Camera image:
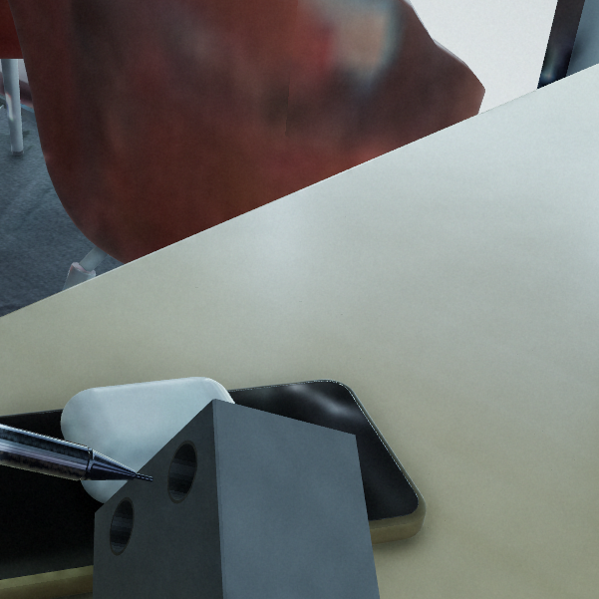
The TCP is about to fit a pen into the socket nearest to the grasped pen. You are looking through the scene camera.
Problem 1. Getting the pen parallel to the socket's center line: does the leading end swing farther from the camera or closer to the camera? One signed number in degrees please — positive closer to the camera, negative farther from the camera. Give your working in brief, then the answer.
Leading end at (151, 479)
30 mm back along its center line: (9, 446)
If it were straight, that would be at (7, 449)
The difference has a component of 0.8 px closer to the camera
At about 1.45 px/mm, that's 0.8 / 1.45 = 0.6 mm
Its rear end leans asin(0.6 / 30) = 1° that way, so its leading end points farther from the camera
So: 1

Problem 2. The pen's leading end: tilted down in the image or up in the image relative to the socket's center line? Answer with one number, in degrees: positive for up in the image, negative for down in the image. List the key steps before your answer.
Leading end at (151, 479)
30 mm back along its center line: (9, 446)
If it were straight, that would be at (7, 449)
The difference has a component of 3.7 px up in the image
At about 5.42 px/mm, that's 3.7 / 5.42 = 0.7 mm
Its rear end leans asin(0.7 / 30) = 1° that way, so its leading end points down in the image
So: -1

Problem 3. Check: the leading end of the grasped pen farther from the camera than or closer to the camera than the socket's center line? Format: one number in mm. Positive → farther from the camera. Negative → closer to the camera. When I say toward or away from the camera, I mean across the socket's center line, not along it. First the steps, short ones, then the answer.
Leading end at (151, 479), socket at (182, 471)
Gap along the axis ≈ 2.4 mm
Pushed straight in, it lands at (162, 481)
Its miss has a component of 17.1 px farther from the camera
Scale that way ≈ 2.12 px/mm
Offset = 17.1 / 2.12 = 8.1 mm
So: 8.1
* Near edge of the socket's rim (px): (194, 474)
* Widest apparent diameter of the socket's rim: 58 px
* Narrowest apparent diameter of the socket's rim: 25 px
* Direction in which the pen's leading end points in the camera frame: [0.83, 0.27, 0.48]
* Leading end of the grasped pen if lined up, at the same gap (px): (171, 469)
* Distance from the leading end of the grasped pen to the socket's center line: 8.5 mm
